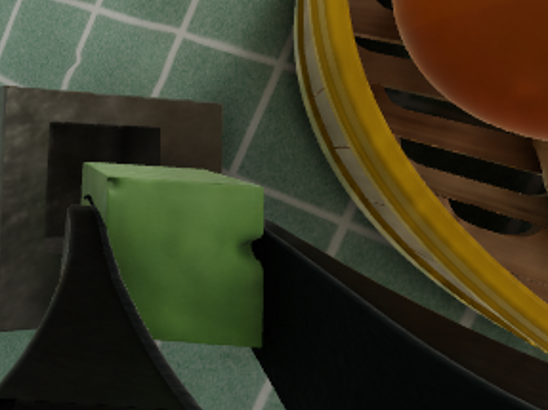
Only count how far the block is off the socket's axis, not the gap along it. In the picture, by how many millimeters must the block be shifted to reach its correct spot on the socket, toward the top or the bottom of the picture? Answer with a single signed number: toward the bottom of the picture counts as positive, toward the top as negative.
-7.5 mm

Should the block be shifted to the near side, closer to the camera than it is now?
Yes

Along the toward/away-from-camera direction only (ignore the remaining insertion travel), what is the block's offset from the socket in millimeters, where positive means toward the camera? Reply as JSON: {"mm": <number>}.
{"mm": -8.8}

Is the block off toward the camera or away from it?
away

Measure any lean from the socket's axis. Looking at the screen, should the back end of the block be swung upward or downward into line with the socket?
upward

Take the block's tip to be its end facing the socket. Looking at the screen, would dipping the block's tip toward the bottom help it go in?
Yes

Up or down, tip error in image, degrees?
Up 6°

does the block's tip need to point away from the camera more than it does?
no

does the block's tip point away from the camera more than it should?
yes
